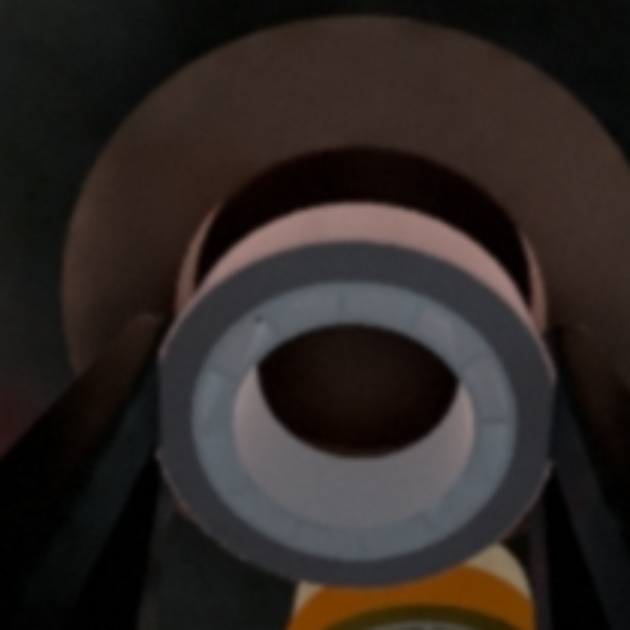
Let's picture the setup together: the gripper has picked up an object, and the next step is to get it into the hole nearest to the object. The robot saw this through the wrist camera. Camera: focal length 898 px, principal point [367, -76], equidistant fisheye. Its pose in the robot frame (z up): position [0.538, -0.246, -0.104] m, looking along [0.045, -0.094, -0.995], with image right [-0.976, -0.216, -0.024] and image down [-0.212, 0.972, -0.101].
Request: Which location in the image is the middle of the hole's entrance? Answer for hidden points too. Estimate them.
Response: [359, 325]

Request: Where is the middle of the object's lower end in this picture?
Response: [358, 371]

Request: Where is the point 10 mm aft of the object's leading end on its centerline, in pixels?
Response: [355, 404]

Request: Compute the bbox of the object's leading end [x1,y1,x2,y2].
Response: [184, 203, 536, 518]

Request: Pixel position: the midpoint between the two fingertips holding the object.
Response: [358, 357]

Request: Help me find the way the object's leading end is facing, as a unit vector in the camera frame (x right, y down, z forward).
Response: [0.02, 0.11, 0.99]

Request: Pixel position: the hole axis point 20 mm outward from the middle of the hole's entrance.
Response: [353, 389]

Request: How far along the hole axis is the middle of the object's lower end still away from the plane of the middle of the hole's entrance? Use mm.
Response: 1 mm

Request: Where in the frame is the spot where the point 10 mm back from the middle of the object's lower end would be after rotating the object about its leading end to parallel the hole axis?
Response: [355, 404]

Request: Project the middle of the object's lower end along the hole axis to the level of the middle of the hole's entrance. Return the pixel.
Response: [358, 370]

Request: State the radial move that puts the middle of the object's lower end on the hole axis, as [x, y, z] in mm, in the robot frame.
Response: [1.2, -6.0, 0.0]

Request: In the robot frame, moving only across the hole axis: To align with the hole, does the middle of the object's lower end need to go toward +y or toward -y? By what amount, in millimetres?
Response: 6 mm -y

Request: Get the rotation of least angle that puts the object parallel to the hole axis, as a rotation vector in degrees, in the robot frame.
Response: [0, 0, 0]

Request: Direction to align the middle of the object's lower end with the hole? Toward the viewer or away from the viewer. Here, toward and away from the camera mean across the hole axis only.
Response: Toward

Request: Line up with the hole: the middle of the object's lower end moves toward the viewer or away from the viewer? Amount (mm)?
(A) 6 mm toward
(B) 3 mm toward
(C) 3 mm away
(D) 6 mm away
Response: A

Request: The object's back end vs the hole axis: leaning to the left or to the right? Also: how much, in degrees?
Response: 0 degrees

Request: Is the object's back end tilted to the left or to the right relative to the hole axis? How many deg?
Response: 0 degrees

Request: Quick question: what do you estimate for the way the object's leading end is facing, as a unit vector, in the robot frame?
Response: [0.00, 0.00, -1.00]
